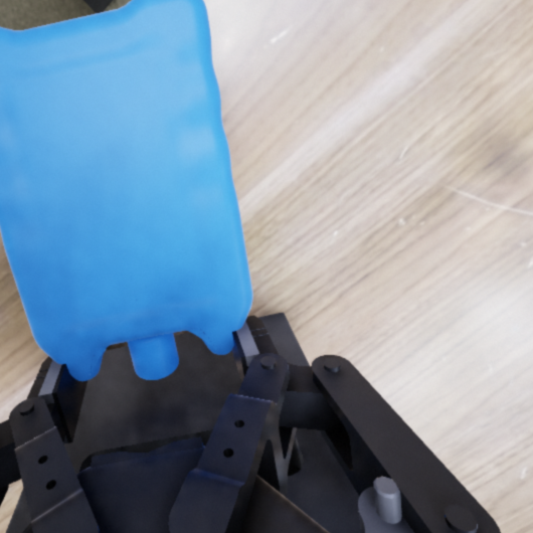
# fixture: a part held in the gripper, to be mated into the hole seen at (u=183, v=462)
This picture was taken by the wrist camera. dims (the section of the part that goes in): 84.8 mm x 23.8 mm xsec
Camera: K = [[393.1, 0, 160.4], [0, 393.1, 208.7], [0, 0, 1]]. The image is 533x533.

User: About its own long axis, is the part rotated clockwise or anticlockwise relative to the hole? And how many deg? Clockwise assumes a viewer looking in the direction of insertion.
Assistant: Anticlockwise, 3°

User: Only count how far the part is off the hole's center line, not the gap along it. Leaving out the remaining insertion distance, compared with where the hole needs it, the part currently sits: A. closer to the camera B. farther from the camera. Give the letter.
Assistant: B

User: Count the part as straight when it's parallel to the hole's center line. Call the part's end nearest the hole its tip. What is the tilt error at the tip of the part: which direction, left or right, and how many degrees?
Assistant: Left, 4°

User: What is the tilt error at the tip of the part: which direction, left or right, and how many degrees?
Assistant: Left, 4°
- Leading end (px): [157, 365]
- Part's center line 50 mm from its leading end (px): [131, 258]
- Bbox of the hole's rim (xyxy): [72, 418, 301, 510]
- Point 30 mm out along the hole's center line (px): [162, 397]
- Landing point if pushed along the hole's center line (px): [172, 411]
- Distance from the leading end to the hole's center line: 26.7 mm
